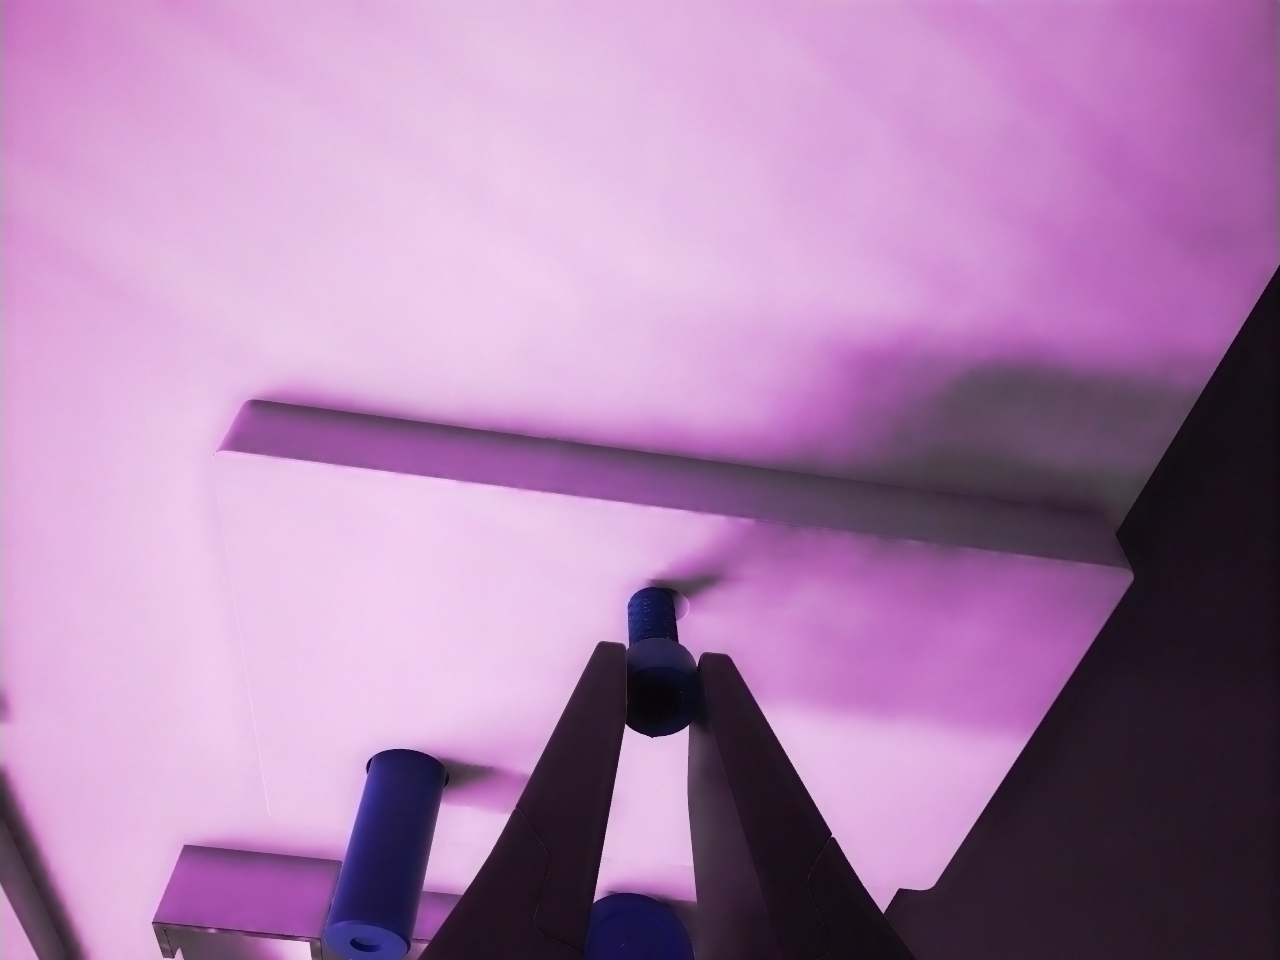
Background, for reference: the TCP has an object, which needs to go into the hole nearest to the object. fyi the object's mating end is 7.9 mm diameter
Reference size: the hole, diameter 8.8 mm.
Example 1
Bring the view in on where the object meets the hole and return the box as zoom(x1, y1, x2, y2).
zoom(530, 510, 840, 820)
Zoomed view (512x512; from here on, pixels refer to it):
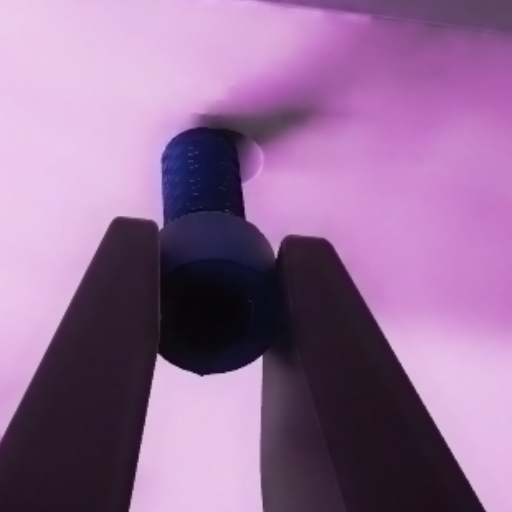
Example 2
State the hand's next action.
Tilt the object's rear end 3° left and 17° to the far side, pivoting on its leading end. Move the object 2.1 mm right and 2.8 mm to the far side. Then push it straight in.
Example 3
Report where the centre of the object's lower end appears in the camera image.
(199, 158)
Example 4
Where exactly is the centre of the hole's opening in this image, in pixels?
(219, 159)
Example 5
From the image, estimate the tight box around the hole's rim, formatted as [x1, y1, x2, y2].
[177, 130, 261, 188]
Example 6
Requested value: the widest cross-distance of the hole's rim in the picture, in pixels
84 px
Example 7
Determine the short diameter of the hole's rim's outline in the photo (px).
58 px
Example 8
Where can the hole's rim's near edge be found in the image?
(220, 129)
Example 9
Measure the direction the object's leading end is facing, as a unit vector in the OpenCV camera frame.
[-0.03, -0.38, 0.92]
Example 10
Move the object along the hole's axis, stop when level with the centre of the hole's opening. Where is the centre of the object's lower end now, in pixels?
(200, 140)
